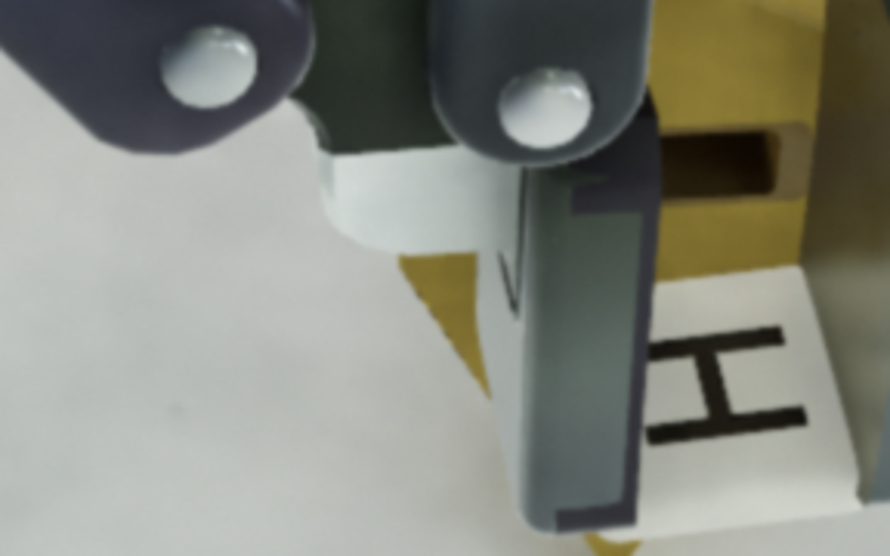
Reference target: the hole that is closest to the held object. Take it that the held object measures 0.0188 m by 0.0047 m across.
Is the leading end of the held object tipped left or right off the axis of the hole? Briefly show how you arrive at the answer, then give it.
Leading end at (681, 295)
10 mm back along its center line: (710, 406)
If it were straight, that would be at (698, 402)
The difference has a component of 10.6 px right
At about 14.66 px/mm, that's 10.6 / 14.66 = 0.7 mm
Its back end leans asin(0.7 / 10) = 4° that way, so its leading end points left
Answer: left
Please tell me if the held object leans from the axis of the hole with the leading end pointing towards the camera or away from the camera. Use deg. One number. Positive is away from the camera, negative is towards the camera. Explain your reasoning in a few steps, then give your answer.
If it were straight, the held object would be seen about 48° from end-on
It's seen about 52° from end-on
Its back end leans 52 - 48 = 4° away from the camera, so its leading end points towards the camera
Answer: -4
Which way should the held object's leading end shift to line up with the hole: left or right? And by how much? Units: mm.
left, 1.6 mm
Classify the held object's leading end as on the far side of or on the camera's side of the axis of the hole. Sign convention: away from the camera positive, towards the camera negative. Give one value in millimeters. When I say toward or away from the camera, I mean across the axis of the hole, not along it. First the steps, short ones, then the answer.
Leading end at (681, 295), hole at (639, 168)
Gap along the axis ≈ 16.1 mm
Pushed straight in, it lands at (655, 135)
Its miss has a component of 30.4 px towards the camera
Scale that way ≈ 9.34 px/mm
Offset = 30.4 / 9.34 = 3.3 mm
Answer: -3.3
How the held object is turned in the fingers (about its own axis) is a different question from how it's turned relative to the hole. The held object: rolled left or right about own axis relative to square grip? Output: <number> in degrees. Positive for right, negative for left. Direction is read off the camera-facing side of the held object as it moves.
-2
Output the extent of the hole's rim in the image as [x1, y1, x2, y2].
[499, 129, 782, 206]
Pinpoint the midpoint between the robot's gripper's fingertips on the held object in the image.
(718, 431)
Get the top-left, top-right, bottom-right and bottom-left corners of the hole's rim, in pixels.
(501, 142), (782, 129), (775, 194), (499, 206)
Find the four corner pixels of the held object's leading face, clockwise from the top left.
(550, 290), (814, 256), (809, 299), (550, 332)
